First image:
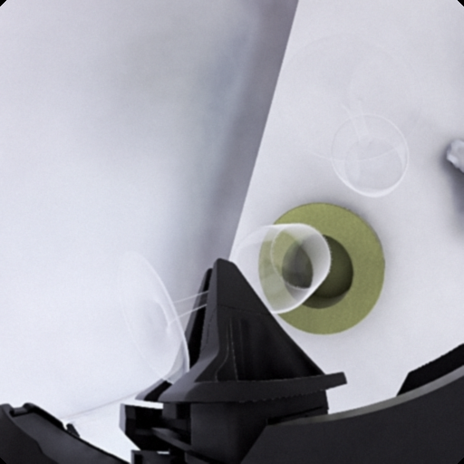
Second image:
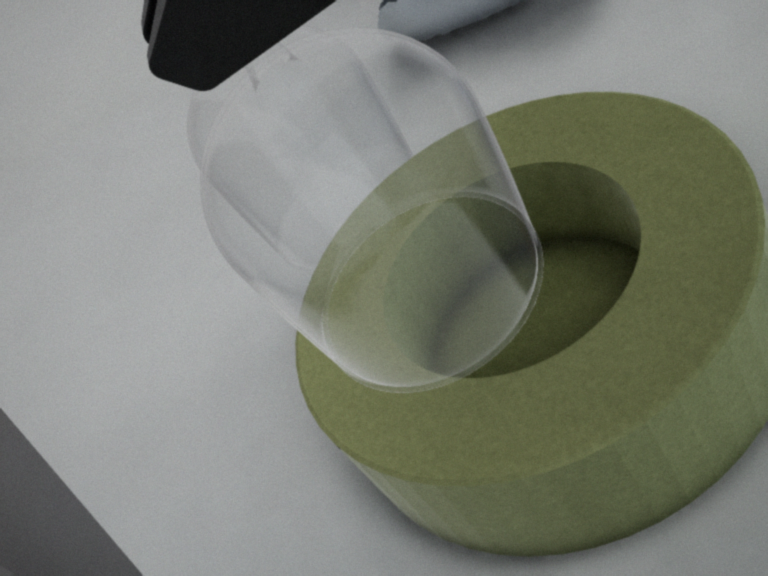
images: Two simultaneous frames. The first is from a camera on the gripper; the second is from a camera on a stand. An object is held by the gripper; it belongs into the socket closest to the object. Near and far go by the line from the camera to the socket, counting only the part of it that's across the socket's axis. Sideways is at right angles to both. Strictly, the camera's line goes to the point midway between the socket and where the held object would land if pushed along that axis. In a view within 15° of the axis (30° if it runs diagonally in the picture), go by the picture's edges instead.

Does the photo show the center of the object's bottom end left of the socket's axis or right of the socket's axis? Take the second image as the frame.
left

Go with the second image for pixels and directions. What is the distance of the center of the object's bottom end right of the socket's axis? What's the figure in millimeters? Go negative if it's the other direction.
-17.4

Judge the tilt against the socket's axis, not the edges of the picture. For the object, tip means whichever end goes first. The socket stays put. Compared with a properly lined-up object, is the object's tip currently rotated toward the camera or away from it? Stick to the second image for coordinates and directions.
The tip is rotated 6° away from the camera.
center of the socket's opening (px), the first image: [315, 272]
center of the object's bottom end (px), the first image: [300, 256]
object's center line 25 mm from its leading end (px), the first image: [285, 264]
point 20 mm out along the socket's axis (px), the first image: [307, 278]
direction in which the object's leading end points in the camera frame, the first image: [0.68, -0.12, 0.72]
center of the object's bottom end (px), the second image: [429, 288]
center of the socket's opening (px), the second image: [504, 262]
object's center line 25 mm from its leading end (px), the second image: [381, 222]
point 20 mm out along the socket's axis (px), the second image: [469, 204]
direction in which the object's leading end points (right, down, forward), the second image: [0.43, 0.55, 0.72]
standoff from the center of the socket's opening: 5.3 mm
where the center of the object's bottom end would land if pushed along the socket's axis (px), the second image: [439, 302]
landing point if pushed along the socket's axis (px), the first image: [302, 255]
